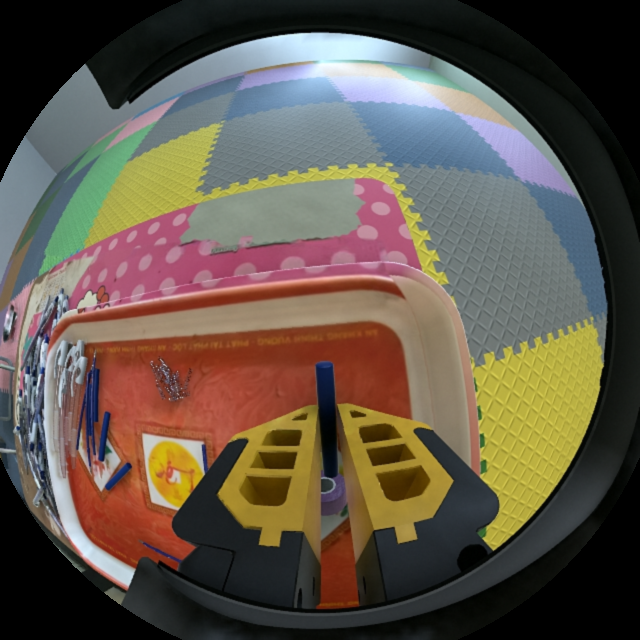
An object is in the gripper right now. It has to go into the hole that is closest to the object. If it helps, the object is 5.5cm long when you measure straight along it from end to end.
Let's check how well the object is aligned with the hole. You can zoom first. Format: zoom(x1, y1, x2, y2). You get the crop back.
zoom(270, 410, 390, 530)
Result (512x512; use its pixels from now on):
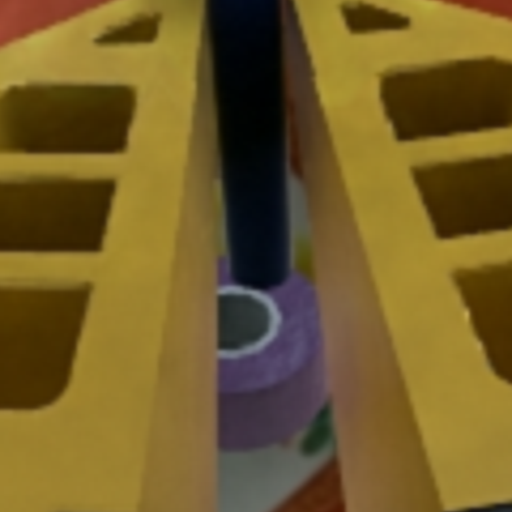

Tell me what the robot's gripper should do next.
Tilt the object's rear end 2.7° toward the camera, pivoting on its leading end. Shift the object 4 mm left and 10 mm away from the camera. Then guide it straight in.
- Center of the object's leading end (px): (260, 271)
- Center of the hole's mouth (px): (231, 320)
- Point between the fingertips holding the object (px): (244, 14)
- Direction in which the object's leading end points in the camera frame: [0.06, 0.98, 0.17]
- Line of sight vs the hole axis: 38.3°
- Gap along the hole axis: 21 mm
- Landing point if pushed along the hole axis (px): (271, 376)
